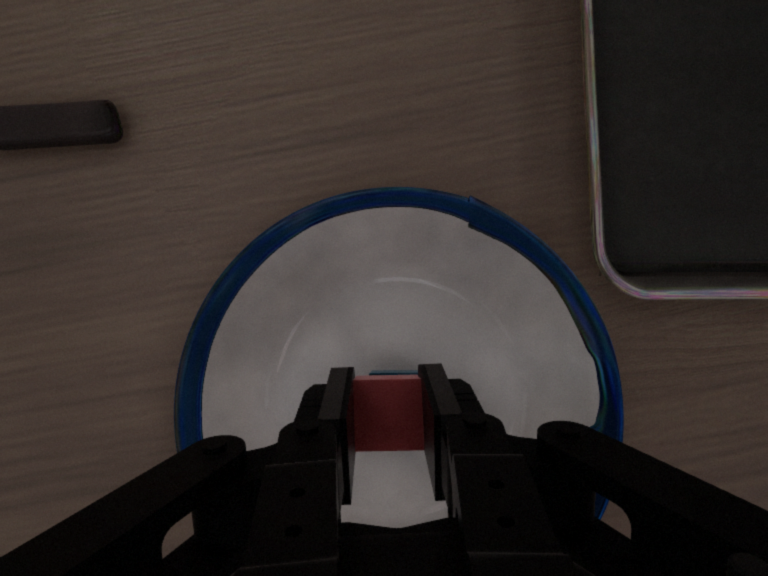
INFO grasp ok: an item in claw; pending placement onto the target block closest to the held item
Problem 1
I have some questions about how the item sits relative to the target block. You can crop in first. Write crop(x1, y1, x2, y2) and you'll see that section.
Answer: crop(310, 320, 460, 470)
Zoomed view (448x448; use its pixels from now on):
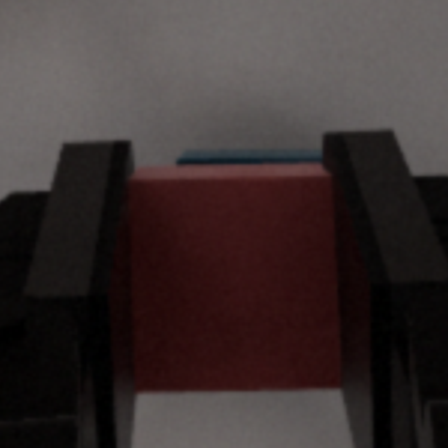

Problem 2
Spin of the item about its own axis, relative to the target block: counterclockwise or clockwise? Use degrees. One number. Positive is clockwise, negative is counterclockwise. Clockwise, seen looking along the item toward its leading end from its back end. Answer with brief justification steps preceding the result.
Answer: Across its leading end, its midline runs from (137, 259) to (326, 255)
Matched to the target block, that would run from (137, 258) to (326, 257)
So it's rolled about 1° counterclockwise
So: -1

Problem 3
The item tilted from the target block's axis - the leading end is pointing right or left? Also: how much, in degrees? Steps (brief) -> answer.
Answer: Leading end at (231, 257)
20 mm back along its center line: (232, 283)
If it were straight, that would be at (230, 283)
The difference has a component of 2.7 px right
At about 10.59 px/mm, that's 2.7 / 10.59 = 0.3 mm
Its back end leans asin(0.3 / 20) = 1° that way, so its leading end points left
So: left, 1°

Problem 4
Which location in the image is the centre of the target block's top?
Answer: (264, 248)

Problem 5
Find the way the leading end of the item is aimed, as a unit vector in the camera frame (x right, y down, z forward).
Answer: [0.00, 0.11, 0.99]

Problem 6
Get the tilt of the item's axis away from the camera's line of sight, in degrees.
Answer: 7°

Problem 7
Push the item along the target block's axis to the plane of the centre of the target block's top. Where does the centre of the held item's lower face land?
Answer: (232, 247)
